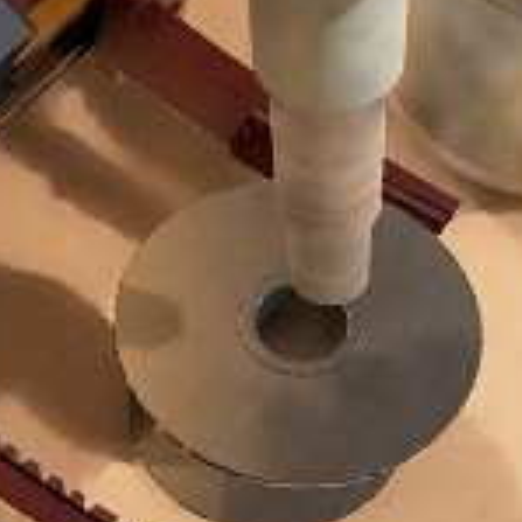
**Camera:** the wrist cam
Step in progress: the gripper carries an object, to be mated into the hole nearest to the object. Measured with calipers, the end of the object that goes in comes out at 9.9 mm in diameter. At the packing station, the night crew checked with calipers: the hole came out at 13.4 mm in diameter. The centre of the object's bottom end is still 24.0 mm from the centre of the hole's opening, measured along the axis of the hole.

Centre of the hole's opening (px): (301,321)
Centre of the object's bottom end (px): (329,278)
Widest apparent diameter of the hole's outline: 93 px
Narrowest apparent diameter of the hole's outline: 76 px
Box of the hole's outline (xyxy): [255, 284, 347, 360]
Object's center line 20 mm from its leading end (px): (328,197)
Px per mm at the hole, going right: 6.7
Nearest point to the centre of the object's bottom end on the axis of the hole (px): (320,264)
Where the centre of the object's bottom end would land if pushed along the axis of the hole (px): (309,334)
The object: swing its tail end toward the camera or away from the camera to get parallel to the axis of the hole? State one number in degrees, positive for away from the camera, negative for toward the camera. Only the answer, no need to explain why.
-5.3
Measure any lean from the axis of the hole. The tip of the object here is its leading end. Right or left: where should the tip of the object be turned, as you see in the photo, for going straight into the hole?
left
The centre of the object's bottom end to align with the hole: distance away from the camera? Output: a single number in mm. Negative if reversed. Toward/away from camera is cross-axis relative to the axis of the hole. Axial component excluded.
1.7
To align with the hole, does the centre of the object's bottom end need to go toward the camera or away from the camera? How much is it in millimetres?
Away, 1.7 mm
